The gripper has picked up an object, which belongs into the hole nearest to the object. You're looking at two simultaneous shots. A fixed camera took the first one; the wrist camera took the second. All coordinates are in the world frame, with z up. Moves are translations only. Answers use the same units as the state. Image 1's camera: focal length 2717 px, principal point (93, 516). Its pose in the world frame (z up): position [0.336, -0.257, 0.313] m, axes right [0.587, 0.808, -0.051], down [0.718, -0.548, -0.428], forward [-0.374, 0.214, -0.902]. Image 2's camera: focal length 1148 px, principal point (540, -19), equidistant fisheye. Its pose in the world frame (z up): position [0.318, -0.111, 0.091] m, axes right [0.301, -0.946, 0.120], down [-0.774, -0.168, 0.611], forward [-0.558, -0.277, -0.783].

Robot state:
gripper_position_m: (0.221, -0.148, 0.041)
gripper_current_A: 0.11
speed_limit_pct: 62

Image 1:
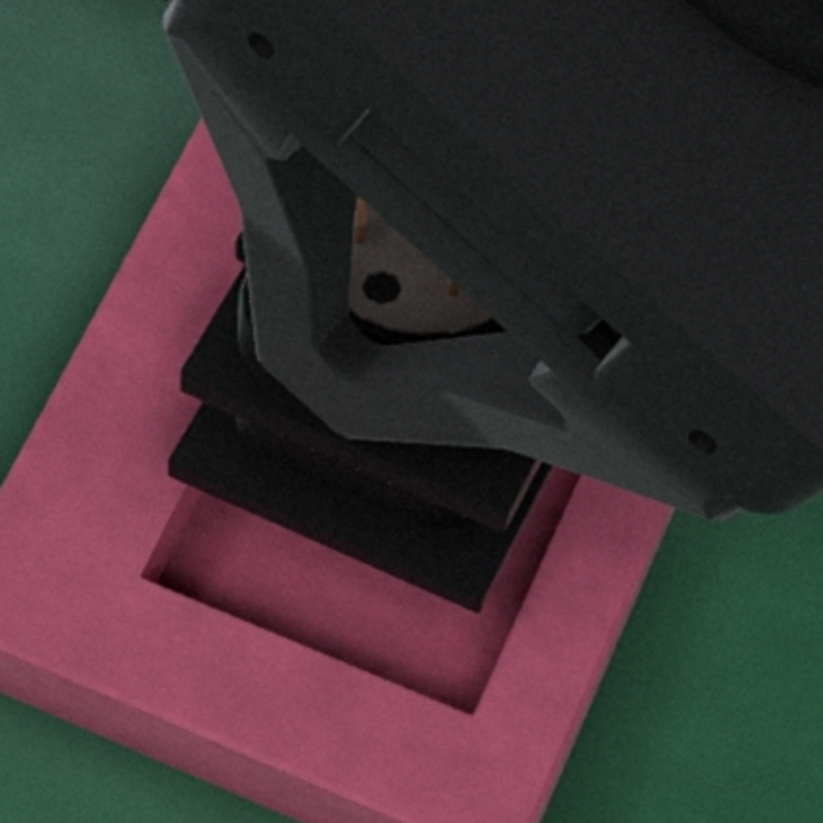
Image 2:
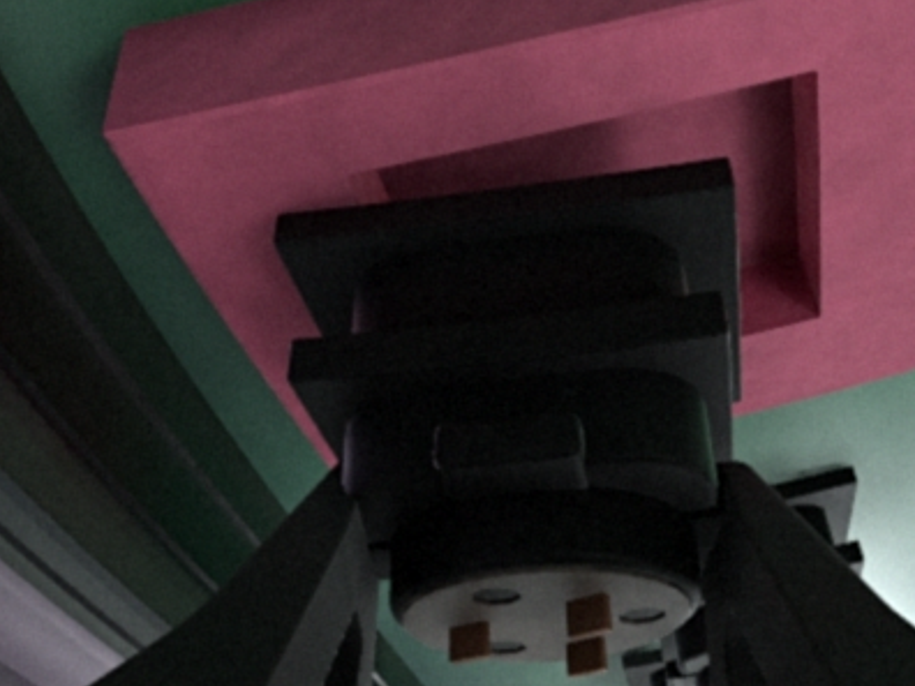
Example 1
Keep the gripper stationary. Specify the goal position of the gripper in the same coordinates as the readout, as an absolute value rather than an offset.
(0.221, -0.148, 0.041)

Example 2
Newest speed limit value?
62%
